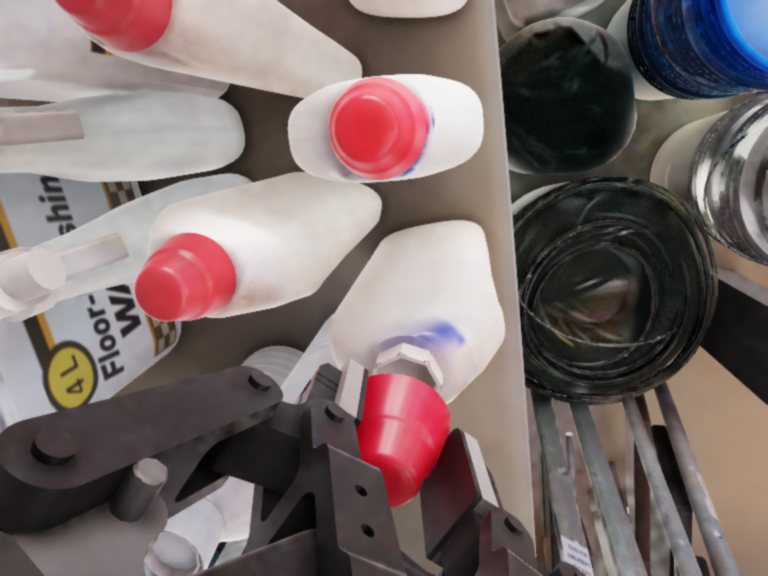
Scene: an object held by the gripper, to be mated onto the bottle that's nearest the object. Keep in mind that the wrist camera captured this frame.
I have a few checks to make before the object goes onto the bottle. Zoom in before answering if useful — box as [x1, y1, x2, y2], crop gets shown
[250, 240, 510, 500]
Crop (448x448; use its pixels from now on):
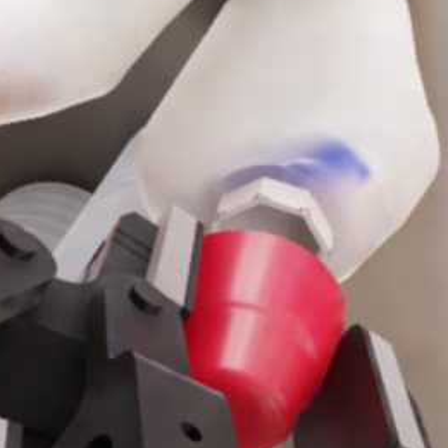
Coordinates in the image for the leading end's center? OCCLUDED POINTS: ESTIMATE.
(251, 303)
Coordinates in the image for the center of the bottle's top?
(266, 257)
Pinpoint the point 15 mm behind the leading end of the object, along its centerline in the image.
(238, 362)
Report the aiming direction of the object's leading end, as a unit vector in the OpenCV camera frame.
[0.16, -0.46, 0.87]
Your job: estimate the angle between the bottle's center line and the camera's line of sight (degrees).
28
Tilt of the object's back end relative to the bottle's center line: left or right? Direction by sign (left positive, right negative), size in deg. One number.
0
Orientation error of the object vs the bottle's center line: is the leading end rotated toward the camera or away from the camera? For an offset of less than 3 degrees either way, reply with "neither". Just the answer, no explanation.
toward
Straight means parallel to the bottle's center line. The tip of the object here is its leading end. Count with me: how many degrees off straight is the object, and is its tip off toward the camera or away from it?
11 degrees, toward the camera.
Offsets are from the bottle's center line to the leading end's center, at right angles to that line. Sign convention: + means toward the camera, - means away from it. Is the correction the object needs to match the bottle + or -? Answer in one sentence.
The correction is -.
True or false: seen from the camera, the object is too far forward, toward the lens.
True
